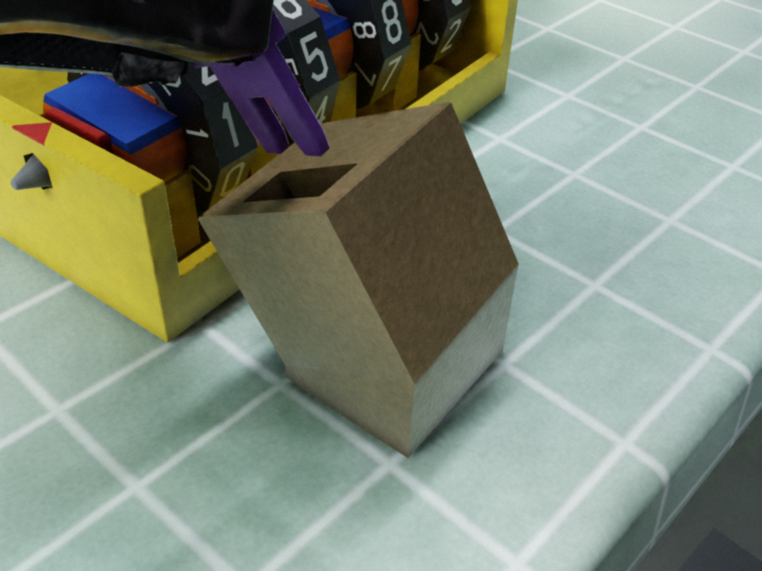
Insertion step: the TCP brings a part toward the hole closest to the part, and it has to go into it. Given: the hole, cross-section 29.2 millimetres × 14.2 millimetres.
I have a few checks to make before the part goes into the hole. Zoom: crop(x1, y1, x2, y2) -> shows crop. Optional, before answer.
crop(190, 0, 430, 240)
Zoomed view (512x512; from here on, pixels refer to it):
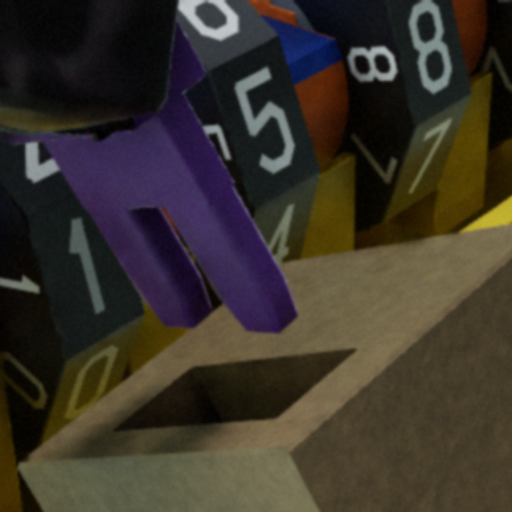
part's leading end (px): (232, 324)
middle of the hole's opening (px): (231, 391)
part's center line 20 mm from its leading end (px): (139, 169)
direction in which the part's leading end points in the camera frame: [0.44, 0.74, 0.51]
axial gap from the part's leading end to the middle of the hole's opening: 5.2 mm
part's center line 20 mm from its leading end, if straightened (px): (147, 161)
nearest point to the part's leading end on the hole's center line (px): (209, 350)
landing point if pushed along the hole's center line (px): (252, 364)
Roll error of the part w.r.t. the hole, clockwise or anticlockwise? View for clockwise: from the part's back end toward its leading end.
clockwise
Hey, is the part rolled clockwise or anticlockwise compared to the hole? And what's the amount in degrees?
clockwise, 8°
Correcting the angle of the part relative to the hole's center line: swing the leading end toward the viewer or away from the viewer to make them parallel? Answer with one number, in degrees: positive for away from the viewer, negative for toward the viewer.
-5
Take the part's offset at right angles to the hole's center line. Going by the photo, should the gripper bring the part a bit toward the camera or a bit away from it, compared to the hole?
A bit toward the camera, 5.3 mm.
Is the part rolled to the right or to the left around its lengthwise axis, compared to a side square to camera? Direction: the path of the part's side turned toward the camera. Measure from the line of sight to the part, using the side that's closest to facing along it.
right
